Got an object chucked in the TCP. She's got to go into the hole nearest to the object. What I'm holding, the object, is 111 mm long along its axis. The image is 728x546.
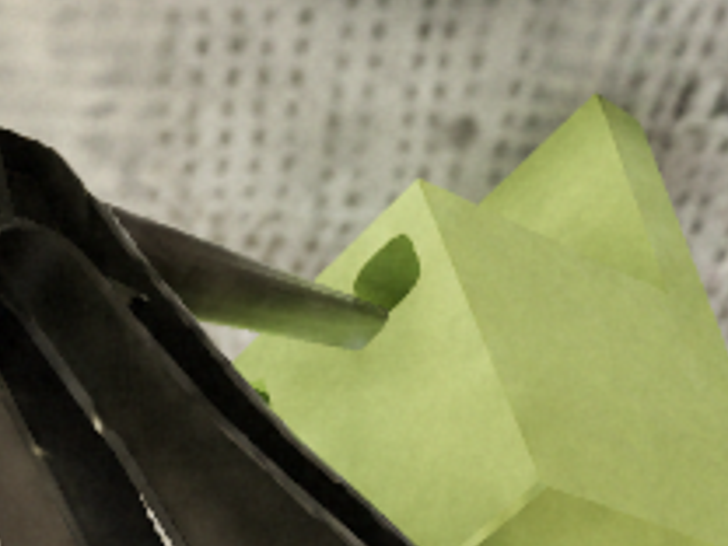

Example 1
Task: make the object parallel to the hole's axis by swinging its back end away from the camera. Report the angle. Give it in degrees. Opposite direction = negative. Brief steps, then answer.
If it were straight, the object would be seen about 50° from end-on
It's seen about 51° from end-on
Its back end leans 51 - 50 = 1° further from the camera, so its leading end points nearer to the camera
Answer: -1
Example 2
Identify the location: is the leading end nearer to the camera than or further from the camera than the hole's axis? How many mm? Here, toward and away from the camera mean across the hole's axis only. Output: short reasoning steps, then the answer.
Leading end at (371, 329), hole at (386, 278)
Gap along the axis ≈ 2.5 mm
Pushed straight in, it lands at (390, 337)
Its miss has a component of 25.6 px nearer to the camera
Scale that way ≈ 6.85 px/mm
Offset = 25.6 / 6.85 = 3.7 mm
Answer: nearer, 3.7 mm
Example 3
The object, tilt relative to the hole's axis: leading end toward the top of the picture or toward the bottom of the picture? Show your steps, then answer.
Leading end at (371, 329)
20 mm back along its center line: (197, 280)
If it were straight, that would be at (204, 264)
The difference has a component of 17.6 px toward the bottom of the picture
At about 11.61 px/mm, that's 17.6 / 11.61 = 1.5 mm
Its back end leans asin(1.5 / 20) = 4° that way, so its leading end points toward the top of the picture
Answer: up
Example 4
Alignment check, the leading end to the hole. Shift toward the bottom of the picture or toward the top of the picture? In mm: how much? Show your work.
Leading end at (371, 329), hole at (386, 278)
Gap along the axis ≈ 2.5 mm
Pushed straight in, it lands at (390, 337)
Its miss has a component of 52.8 px toward the bottom of the picture
Scale that way ≈ 10.63 px/mm
Offset = 52.8 / 10.63 = 5.0 mm
Answer: up, 5.0 mm
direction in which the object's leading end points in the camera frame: [0.79, 0.27, 0.55]
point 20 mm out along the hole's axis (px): (225, 211)
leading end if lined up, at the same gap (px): (367, 270)
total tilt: 4°
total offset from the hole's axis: 6.2 mm
